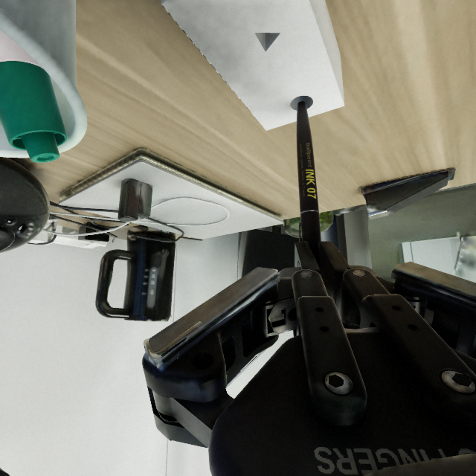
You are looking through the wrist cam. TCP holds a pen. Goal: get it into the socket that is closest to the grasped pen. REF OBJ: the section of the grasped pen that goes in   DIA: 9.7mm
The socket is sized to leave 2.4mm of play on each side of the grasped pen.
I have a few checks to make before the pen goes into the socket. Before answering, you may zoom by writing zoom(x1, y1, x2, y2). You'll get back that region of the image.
zoom(240, 70, 340, 170)
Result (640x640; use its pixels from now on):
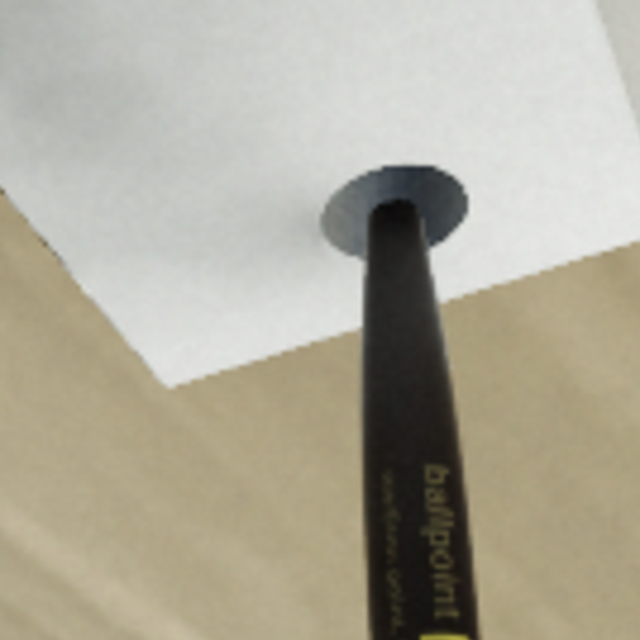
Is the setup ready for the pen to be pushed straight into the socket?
Yes. It's lined up and straight, so guide it straight in.
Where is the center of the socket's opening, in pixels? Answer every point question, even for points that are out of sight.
(394, 214)
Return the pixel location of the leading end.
(393, 217)
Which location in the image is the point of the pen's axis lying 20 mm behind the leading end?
(406, 393)
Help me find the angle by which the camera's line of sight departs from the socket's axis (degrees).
52.9
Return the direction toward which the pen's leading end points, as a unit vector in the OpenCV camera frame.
[-0.01, -0.97, 0.24]
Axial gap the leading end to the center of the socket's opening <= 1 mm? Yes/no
yes
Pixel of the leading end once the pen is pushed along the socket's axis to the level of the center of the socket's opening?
(393, 214)
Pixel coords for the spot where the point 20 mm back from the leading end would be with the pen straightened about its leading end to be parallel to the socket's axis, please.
(402, 394)
